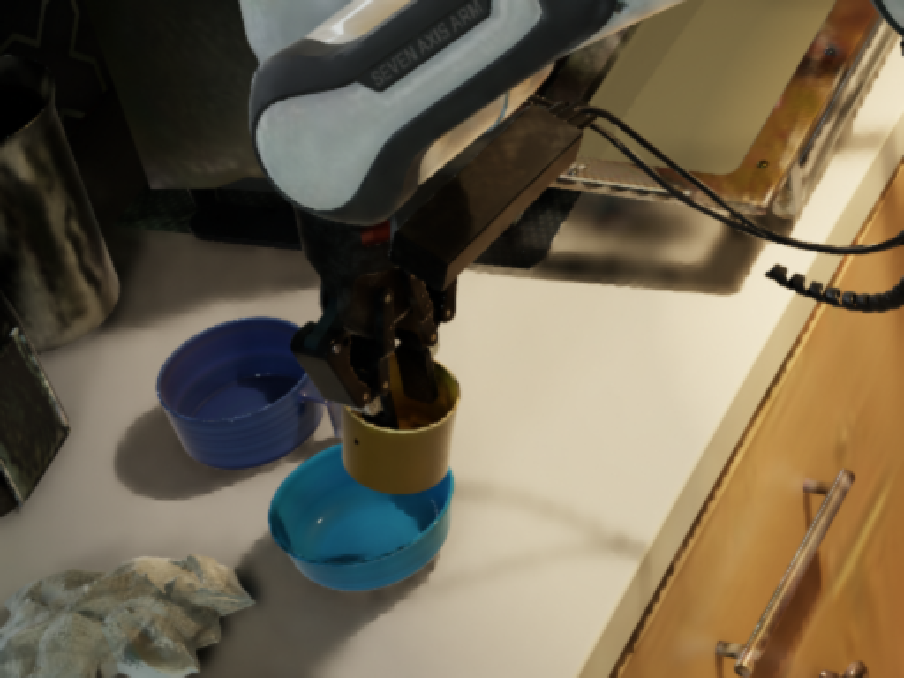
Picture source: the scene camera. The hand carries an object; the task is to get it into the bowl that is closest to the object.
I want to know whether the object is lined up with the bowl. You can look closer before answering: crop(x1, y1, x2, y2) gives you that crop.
crop(60, 138, 600, 678)
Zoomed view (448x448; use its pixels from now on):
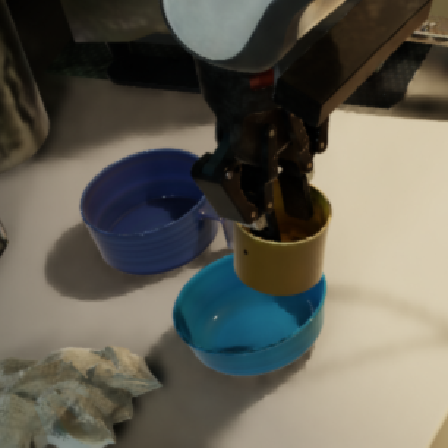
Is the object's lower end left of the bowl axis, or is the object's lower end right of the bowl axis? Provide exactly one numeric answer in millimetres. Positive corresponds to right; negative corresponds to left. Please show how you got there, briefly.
Bottom at (278, 265), bowl at (249, 299)
Gap along the axis ≈ 41.2 mm
Pushed straight in, it lands at (291, 307)
Its miss has a component of 38.0 px right
Scale that way ≈ 1.35 px/mm
Offset = 38.0 / 1.35 = 28.1 mm
=> 28.1
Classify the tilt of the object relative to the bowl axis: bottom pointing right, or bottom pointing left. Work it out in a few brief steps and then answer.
Bottom at (278, 265)
50 mm back along its center line: (280, 215)
If it were straight, that would be at (262, 213)
The difference has a component of 17.1 px right
At about 1.4 px/mm, that's 17.1 / 1.4 = 12.2 mm
Its back end leans asin(12.2 / 50) = 14° that way, so its bottom points left
=> Left
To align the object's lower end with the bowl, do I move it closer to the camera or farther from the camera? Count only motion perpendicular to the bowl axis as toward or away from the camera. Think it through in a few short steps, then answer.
Bottom at (278, 265), bowl at (249, 299)
Gap along the axis ≈ 41.2 mm
Pushed straight in, it lands at (291, 307)
Its miss has a component of 21.0 px closer to the camera
Scale that way ≈ 0.86 px/mm
Offset = 21.0 / 0.86 = 24.4 mm
=> Farther
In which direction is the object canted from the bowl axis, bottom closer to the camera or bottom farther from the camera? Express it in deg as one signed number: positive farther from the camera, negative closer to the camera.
7
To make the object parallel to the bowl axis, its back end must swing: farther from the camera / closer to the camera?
Farther
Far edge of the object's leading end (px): (270, 235)
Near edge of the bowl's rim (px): (263, 346)
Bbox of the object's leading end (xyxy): [233, 235, 323, 297]
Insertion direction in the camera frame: [0.22, 0.77, 0.60]
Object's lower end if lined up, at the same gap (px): (235, 257)
